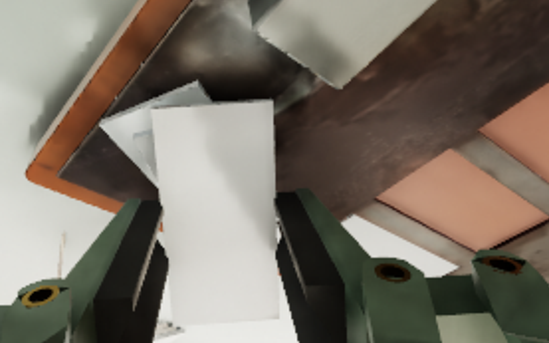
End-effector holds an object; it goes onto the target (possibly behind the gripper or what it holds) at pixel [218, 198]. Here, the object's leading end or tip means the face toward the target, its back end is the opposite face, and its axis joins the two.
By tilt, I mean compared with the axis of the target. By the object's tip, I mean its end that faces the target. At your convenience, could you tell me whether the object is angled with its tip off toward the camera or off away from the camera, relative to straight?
Away
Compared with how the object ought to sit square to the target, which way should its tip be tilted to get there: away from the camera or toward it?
Toward it
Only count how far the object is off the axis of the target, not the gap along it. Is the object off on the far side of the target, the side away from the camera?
No
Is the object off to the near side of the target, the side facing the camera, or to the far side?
near
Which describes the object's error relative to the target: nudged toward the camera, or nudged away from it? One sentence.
It's nudged toward the camera.
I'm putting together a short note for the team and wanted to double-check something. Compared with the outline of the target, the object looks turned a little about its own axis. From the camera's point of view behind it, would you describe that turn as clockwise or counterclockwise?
Clockwise
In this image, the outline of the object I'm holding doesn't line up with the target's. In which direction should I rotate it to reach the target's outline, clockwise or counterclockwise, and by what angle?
Counterclockwise, 12°.
